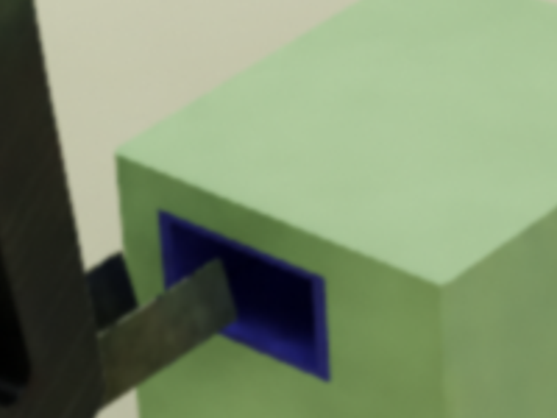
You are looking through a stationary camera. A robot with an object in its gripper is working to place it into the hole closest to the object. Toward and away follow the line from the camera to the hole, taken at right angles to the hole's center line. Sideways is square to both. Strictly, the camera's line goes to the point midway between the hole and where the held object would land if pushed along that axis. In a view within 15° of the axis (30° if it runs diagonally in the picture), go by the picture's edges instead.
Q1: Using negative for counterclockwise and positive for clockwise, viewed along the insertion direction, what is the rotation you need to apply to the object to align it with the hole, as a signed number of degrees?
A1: +17°
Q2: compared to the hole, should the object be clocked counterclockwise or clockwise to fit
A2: clockwise
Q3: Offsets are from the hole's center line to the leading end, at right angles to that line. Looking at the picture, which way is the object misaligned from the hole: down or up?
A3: Up
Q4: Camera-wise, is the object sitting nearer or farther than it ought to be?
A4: farther
